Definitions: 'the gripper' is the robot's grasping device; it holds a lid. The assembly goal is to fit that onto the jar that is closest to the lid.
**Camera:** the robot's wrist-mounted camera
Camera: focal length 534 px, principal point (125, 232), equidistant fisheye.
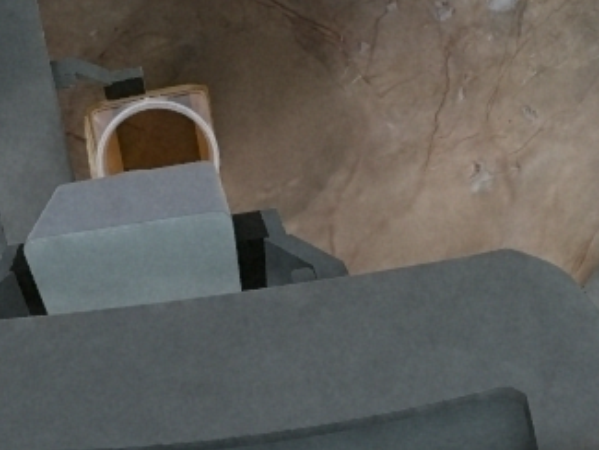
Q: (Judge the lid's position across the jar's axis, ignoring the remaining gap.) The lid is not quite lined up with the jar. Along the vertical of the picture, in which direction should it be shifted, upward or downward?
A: Upward

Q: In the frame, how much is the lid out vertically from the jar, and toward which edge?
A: 19 mm, toward the bottom edge

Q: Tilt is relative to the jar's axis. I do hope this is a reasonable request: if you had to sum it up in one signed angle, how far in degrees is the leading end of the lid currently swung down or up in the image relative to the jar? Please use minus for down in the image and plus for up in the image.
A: +16°

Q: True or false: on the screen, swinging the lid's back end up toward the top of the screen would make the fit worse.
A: False

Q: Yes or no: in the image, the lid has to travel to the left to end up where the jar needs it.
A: No
